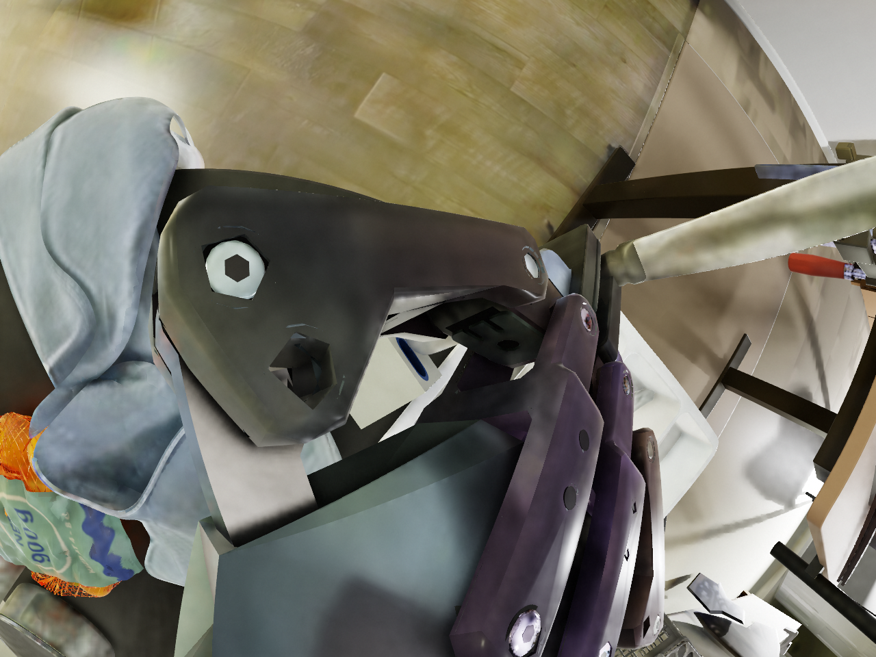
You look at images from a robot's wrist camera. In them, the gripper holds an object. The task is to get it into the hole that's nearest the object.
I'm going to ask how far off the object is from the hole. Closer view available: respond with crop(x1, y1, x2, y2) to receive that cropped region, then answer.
crop(340, 290, 470, 420)
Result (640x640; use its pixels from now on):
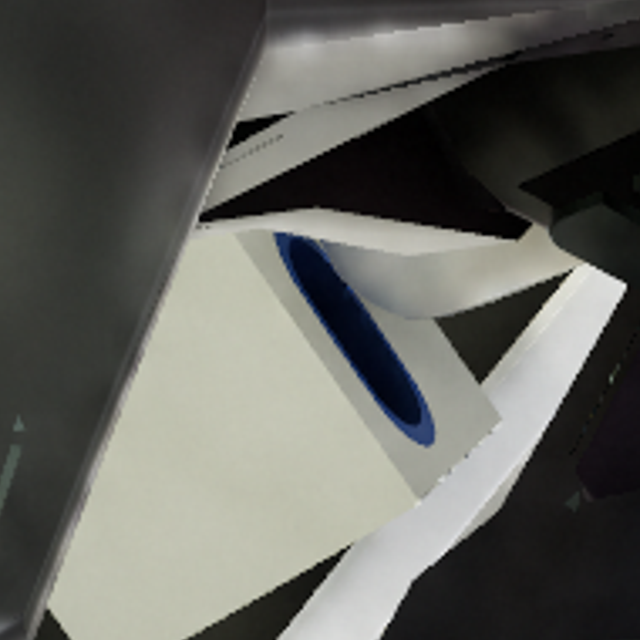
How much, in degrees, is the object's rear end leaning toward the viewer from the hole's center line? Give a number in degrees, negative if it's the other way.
22
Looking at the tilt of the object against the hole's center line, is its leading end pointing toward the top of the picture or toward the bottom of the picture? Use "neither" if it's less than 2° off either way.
up
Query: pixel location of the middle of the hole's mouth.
(355, 332)
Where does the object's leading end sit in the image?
(326, 239)
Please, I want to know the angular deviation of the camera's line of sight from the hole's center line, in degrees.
56°
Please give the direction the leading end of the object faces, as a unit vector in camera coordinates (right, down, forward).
[-0.62, 0.20, 0.76]
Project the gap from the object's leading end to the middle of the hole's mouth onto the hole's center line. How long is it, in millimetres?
2.5 mm
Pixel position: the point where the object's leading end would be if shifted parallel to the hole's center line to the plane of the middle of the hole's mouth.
(309, 251)
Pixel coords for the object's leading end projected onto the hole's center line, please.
(372, 320)
